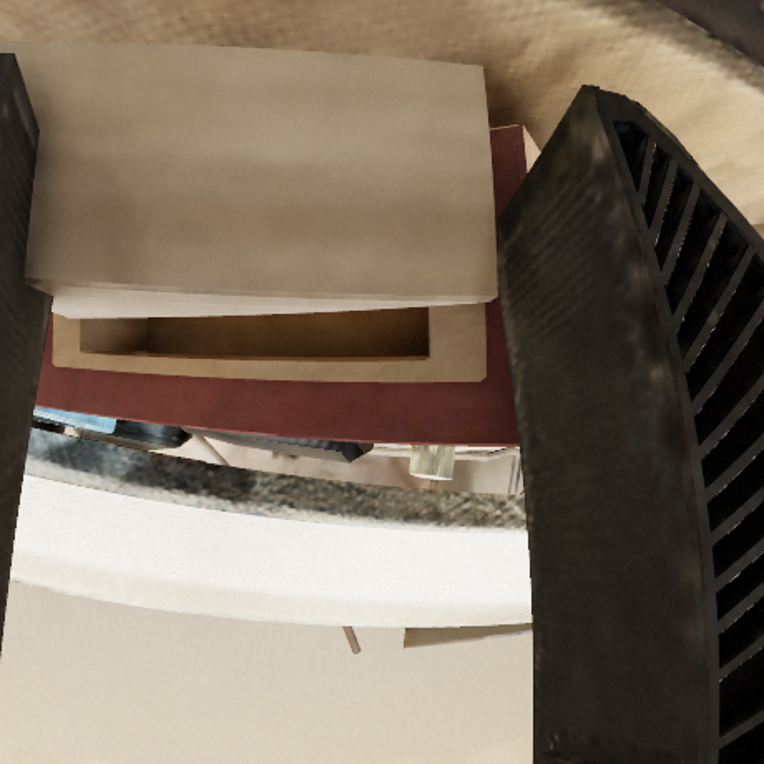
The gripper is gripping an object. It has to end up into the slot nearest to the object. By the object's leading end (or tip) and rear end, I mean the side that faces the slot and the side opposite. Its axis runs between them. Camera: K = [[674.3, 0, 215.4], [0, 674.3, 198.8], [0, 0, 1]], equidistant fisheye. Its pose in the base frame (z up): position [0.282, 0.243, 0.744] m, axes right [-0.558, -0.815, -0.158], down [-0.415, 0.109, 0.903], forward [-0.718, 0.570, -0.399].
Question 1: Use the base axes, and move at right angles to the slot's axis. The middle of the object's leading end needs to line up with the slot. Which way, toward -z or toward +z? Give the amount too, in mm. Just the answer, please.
4.9 mm +z

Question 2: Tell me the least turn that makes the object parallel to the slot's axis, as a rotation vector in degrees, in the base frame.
[2, -3, -9]

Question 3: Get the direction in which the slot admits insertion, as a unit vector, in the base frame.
[-0.97, 0.00, -0.26]

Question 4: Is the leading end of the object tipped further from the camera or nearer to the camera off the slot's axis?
Nearer

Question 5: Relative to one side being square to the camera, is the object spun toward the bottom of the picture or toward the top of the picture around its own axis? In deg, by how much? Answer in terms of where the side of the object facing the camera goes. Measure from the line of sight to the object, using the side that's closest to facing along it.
17.4 degrees up

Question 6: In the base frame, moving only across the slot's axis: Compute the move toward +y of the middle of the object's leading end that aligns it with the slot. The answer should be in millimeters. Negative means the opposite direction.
19.7

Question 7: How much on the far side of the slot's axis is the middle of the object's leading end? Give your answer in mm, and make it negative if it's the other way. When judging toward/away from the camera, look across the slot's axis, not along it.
-18.3

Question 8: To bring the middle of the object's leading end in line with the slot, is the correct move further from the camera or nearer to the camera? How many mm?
18.3 mm further

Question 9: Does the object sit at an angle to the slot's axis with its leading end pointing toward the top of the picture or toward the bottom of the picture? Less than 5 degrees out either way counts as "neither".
neither

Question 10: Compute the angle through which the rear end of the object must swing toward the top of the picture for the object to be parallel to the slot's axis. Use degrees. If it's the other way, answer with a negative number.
-1.3
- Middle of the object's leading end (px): (228, 221)
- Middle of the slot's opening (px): (225, 282)
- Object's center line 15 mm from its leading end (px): (137, 197)
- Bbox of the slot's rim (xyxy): [79, 182, 429, 360]
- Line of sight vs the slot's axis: 34.9 degrees
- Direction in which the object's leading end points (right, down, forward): [0.70, 0.21, 0.69]
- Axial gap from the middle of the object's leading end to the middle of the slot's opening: 27.9 mm
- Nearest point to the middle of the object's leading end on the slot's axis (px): (115, 268)
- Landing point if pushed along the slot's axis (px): (325, 246)
